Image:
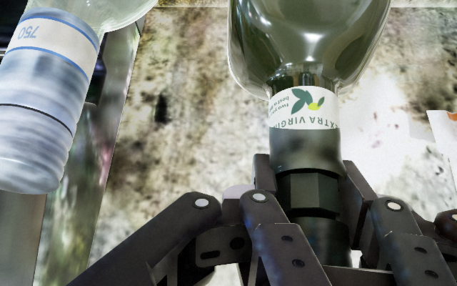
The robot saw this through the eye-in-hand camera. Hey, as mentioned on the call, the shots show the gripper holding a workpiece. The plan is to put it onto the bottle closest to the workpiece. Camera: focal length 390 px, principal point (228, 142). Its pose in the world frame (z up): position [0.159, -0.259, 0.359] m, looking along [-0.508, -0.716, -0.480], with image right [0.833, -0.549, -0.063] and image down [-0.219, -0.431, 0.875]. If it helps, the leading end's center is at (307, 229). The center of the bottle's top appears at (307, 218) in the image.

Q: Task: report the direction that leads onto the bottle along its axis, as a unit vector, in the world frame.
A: [0.00, 0.00, -1.00]
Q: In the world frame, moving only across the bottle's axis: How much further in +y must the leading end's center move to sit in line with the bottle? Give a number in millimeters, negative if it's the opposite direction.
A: 2.8
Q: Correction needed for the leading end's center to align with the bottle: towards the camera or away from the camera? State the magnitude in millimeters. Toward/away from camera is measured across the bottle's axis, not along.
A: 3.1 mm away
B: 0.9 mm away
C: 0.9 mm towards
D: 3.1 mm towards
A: D
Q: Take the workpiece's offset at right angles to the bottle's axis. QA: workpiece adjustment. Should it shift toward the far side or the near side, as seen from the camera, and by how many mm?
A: Near side, 3.1 mm
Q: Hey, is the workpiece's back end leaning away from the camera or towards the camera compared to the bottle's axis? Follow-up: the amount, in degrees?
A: 0°
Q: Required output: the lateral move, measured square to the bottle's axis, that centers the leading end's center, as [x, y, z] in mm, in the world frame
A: [1.4, 2.8, 0.0]
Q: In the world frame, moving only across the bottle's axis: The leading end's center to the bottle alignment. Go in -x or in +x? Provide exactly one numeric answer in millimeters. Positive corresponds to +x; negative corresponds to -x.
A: 1.4
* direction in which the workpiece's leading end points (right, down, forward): [0.06, -0.88, 0.48]
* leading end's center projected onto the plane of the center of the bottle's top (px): (306, 220)
